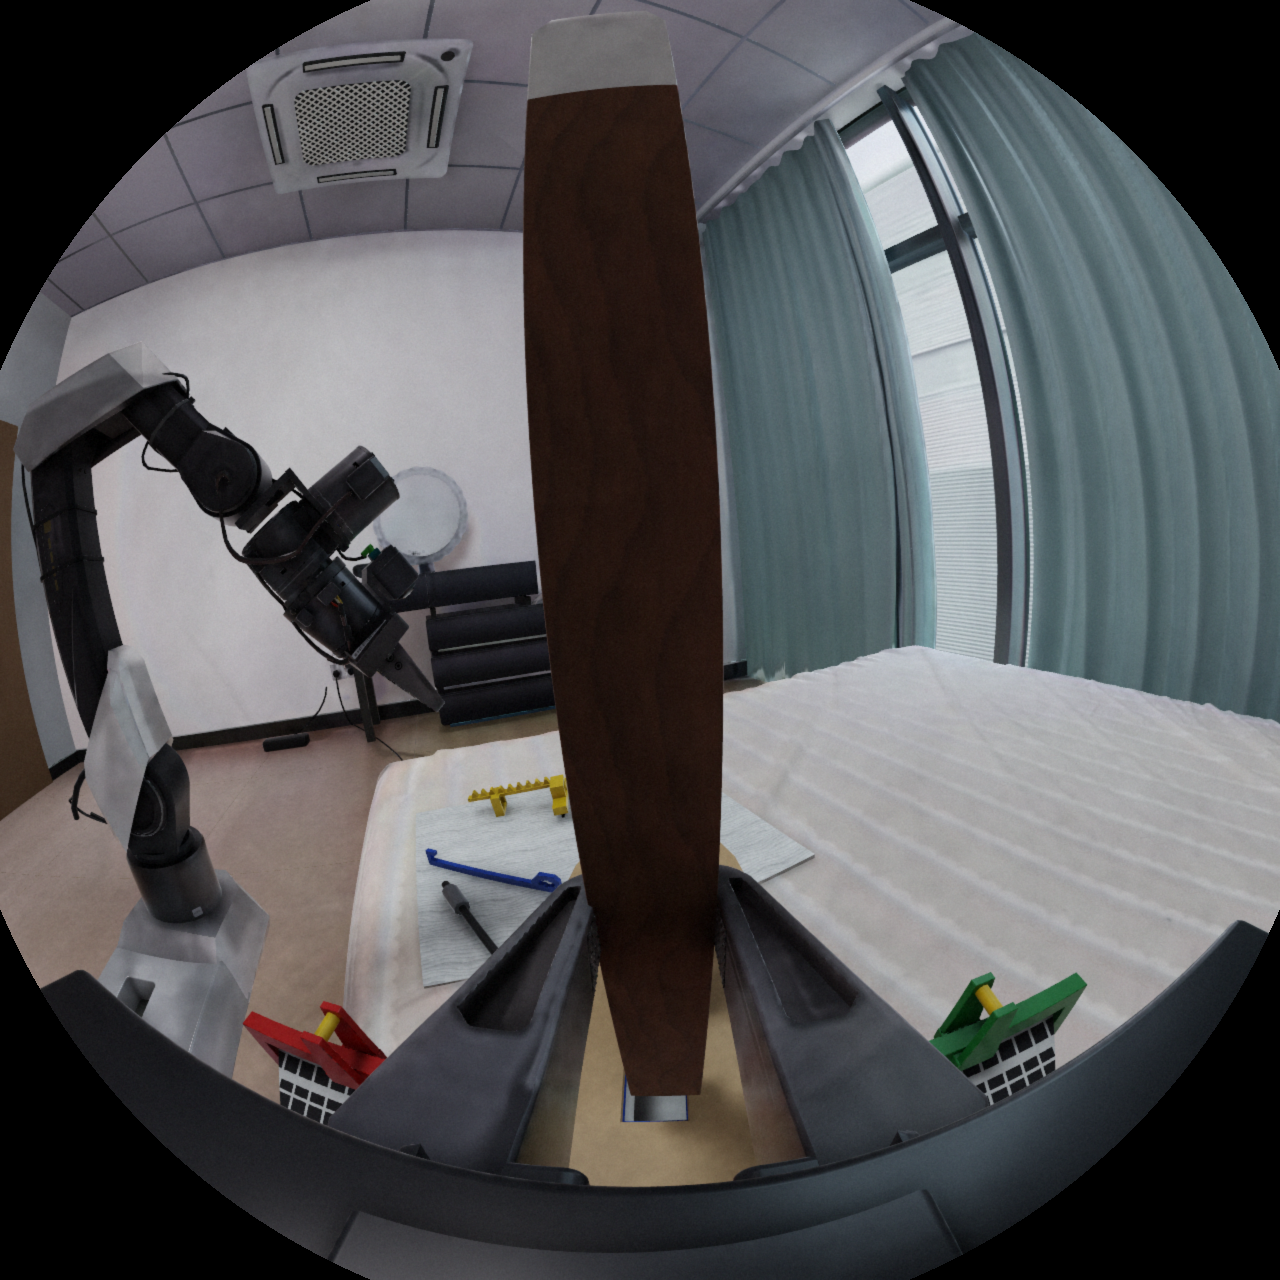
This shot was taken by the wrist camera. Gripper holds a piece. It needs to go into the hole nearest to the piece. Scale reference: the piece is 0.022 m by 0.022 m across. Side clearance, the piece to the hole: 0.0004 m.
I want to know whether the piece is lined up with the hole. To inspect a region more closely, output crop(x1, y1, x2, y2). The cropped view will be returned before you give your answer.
crop(500, 930, 790, 1220)
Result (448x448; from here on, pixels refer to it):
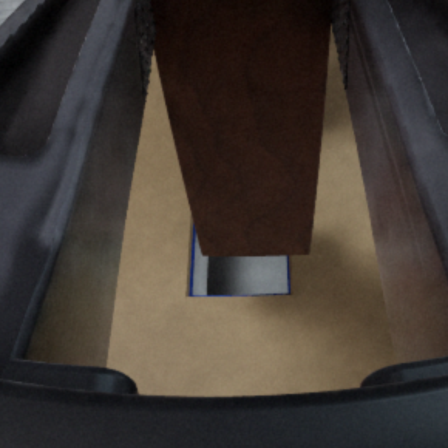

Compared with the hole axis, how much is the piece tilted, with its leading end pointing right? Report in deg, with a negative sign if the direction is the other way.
-1

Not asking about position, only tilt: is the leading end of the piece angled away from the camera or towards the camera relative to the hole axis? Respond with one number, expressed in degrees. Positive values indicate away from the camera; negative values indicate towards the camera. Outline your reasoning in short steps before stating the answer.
Leading end at [256, 215]
50 mm back along its center line: [250, 114]
If it were straight, that would be at [243, 89]
The difference has a component of 24.7 px towards the camera
At about 4.28 px/mm, that's 24.7 / 4.28 = 5.8 mm
Its top leans asin(5.8 / 50) = 7° that way, so its leading end points away from the camera
So: 7

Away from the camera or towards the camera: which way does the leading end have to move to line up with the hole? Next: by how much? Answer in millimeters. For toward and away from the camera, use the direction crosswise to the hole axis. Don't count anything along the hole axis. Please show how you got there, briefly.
Leading end at [256, 215], hole at [239, 244]
Gap along the axis ≈ 28.5 mm
Pushed straight in, it lands at [261, 264]
Its miss has a component of 22.1 px towards the camera
Scale that way ≈ 3.21 px/mm
Offset = 22.1 / 3.21 = 6.9 mm
So: 6.9 mm away

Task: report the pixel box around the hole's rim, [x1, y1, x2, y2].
[187, 194, 292, 296]

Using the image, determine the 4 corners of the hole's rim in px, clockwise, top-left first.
[192, 197], [287, 194], [292, 293], [187, 296]

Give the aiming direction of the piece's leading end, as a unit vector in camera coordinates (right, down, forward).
[0.06, 0.96, 0.29]
